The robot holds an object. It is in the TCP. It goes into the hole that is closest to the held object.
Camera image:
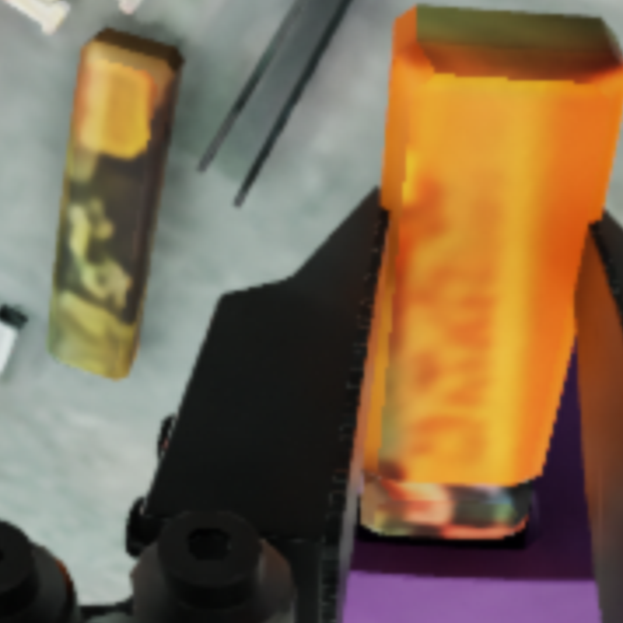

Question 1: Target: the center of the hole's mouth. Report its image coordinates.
[442, 512]
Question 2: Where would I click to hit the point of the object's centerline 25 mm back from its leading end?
[457, 410]
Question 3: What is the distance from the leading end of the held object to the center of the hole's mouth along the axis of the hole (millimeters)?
1.6
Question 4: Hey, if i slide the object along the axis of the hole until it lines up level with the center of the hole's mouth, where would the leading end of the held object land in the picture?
[439, 523]
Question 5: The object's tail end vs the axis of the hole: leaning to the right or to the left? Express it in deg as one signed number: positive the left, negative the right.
-1
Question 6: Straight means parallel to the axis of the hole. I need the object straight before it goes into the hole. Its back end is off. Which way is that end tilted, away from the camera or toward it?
Toward the camera.
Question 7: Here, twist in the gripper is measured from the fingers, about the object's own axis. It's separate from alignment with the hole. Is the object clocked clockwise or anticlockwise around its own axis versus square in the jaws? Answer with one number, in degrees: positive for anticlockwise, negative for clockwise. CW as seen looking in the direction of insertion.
4
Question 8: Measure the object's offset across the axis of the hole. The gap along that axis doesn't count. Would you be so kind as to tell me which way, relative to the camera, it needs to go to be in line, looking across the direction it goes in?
Away from the camera
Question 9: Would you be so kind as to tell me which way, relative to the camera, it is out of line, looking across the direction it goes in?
Toward the camera
